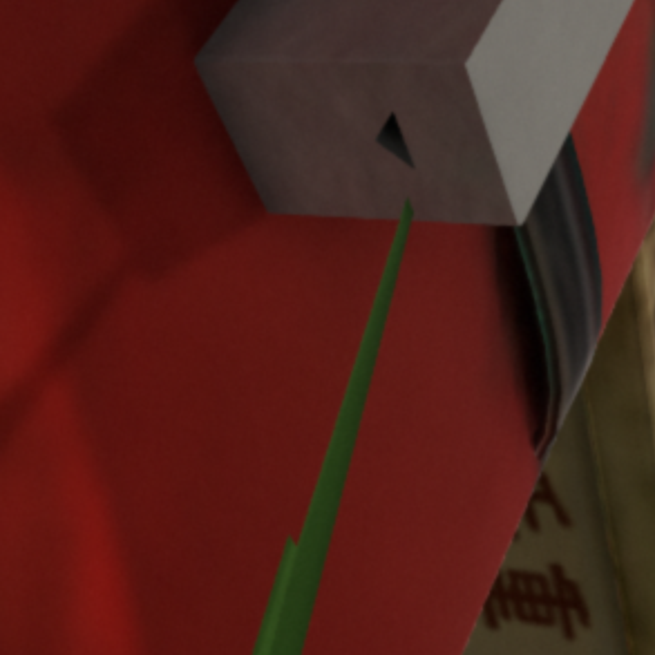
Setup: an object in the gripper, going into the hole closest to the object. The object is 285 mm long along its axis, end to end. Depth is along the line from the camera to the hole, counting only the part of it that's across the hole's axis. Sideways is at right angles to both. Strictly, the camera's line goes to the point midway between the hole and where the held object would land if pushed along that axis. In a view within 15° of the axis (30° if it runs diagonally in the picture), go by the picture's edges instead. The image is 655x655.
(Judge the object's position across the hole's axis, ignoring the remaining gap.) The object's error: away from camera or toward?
Away from the camera.
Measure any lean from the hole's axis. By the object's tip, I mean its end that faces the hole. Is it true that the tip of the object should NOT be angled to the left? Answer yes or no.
yes
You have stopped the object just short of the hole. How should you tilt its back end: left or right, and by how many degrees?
Left, 9°
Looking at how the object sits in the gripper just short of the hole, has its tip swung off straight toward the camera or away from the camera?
Its tip has swung 8° away from the camera.
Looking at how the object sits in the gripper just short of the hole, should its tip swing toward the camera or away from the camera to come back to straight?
Its tip should swing 8° toward the camera.
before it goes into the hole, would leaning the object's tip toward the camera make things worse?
no
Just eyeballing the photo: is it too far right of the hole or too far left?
It's too far right.
